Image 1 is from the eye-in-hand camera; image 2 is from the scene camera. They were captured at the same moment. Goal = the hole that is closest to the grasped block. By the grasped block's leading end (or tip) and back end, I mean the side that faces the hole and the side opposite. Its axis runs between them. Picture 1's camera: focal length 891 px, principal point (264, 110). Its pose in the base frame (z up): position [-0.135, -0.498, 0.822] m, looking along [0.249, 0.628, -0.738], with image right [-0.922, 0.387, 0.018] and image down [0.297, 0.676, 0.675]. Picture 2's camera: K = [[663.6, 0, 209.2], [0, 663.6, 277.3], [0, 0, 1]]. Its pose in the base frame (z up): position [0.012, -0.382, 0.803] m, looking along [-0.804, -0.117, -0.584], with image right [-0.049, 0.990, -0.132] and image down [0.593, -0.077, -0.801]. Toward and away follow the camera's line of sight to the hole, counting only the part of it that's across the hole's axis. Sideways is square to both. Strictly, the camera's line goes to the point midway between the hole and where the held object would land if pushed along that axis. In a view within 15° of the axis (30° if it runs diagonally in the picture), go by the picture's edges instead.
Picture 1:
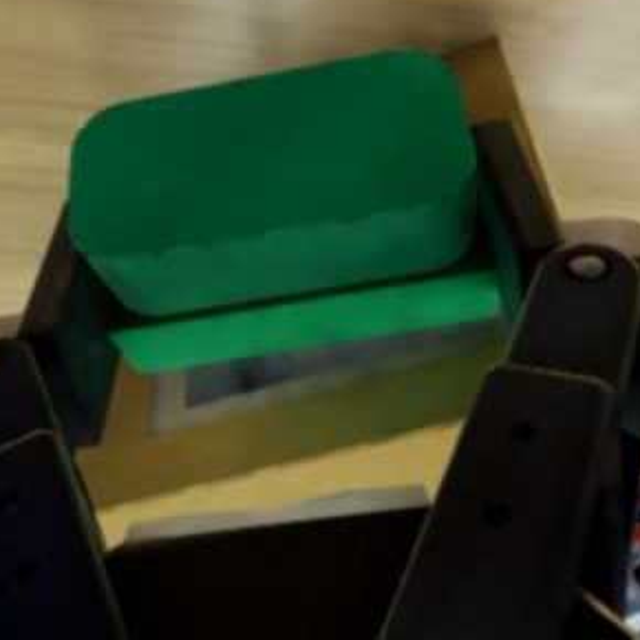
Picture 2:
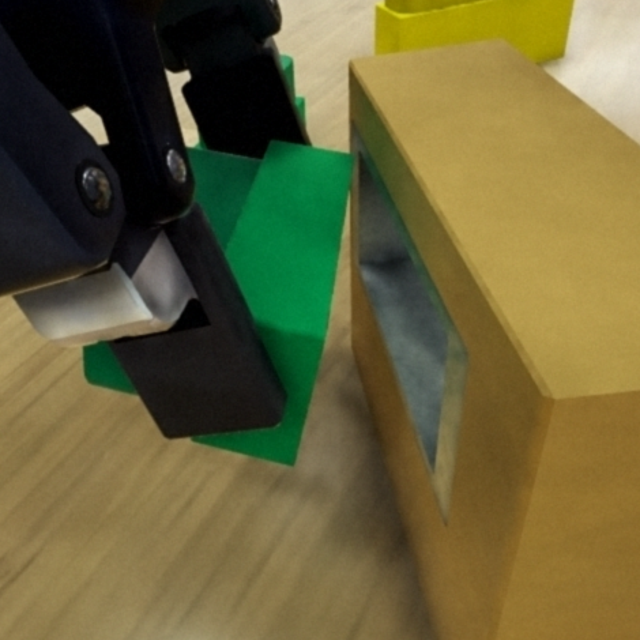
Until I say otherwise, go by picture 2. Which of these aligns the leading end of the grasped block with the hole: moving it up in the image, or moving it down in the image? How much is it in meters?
down, 0.001 m

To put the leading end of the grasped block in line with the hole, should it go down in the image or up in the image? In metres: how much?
down, 0.001 m

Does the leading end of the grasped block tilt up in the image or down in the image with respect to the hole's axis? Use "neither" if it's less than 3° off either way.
down

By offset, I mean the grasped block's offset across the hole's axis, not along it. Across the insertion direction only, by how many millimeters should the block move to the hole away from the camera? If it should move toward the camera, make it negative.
+1 mm

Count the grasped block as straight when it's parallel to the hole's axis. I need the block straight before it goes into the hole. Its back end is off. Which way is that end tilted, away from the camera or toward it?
Away from the camera.

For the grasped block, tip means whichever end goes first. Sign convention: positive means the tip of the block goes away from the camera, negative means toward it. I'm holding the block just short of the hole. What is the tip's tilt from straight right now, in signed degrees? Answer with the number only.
-4
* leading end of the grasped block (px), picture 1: (304, 264)
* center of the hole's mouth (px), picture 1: (332, 291)
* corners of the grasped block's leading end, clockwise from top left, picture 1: (136, 218), (458, 161), (499, 316), (137, 374)
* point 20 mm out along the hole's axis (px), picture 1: (287, 232)
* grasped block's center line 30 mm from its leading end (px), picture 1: (273, 181)
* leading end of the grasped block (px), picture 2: (328, 292)
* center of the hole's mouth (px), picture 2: (391, 291)
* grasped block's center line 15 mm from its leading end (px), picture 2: (253, 277)
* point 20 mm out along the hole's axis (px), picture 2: (290, 303)
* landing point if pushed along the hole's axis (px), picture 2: (392, 285)
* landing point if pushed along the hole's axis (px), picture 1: (332, 300)

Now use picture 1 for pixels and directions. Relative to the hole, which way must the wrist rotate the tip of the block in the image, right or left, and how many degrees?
Right, 8 degrees

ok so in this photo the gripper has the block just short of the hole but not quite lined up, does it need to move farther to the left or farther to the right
farther to the right
